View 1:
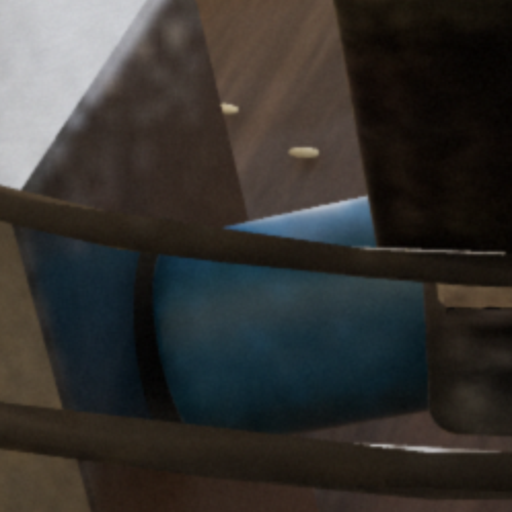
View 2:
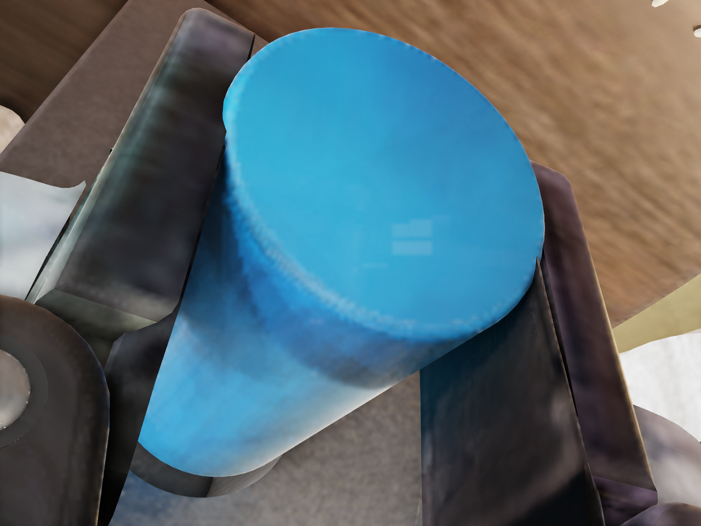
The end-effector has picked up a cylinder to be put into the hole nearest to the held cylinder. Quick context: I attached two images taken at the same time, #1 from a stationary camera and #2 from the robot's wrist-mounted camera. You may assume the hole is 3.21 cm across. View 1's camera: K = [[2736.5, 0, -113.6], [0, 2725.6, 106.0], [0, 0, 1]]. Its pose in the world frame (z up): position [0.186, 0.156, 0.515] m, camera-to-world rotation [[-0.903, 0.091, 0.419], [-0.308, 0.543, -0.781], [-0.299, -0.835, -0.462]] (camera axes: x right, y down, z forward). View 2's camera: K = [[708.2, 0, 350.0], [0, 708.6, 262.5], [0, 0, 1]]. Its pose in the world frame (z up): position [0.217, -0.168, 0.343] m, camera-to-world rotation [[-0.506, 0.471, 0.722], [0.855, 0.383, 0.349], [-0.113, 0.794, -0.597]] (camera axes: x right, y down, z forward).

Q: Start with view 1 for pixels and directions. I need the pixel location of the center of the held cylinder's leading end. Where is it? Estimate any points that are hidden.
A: [190, 345]

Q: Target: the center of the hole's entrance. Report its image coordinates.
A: [172, 330]

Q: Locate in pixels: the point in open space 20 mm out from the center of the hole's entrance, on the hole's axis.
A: [309, 322]

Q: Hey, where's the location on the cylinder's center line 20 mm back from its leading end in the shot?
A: [325, 318]

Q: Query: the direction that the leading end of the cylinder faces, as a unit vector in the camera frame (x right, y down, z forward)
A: [-0.89, 0.22, 0.39]

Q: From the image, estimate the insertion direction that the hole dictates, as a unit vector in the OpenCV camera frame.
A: [-0.90, 0.09, 0.42]

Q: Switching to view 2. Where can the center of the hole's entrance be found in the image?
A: [201, 389]

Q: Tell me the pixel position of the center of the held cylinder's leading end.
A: [216, 374]

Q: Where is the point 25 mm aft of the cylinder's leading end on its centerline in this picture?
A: [270, 314]

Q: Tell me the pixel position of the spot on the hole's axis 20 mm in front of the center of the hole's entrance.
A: [255, 337]

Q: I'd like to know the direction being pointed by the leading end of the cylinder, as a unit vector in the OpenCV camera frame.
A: [-0.42, 0.42, 0.80]

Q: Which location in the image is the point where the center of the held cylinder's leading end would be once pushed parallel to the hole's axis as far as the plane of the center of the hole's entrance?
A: [211, 380]

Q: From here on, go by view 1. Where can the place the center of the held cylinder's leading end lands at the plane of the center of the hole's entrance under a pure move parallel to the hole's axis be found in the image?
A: [174, 345]

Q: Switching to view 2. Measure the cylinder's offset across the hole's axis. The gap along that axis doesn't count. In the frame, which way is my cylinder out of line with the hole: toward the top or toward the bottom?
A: top

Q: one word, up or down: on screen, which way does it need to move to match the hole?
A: down

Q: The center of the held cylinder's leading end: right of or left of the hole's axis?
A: right

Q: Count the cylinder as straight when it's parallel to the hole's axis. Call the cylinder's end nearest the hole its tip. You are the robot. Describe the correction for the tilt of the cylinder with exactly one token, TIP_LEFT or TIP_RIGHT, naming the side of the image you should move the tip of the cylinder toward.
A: TIP_LEFT

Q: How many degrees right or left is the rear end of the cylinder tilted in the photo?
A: 6° left.

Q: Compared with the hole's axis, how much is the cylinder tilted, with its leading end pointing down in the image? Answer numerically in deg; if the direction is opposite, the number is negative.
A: -5

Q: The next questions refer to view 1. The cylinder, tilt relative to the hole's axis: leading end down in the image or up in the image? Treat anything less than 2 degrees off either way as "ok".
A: down

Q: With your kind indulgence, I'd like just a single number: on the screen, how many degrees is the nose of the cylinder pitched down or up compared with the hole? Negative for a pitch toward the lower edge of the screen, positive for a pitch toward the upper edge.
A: -7°
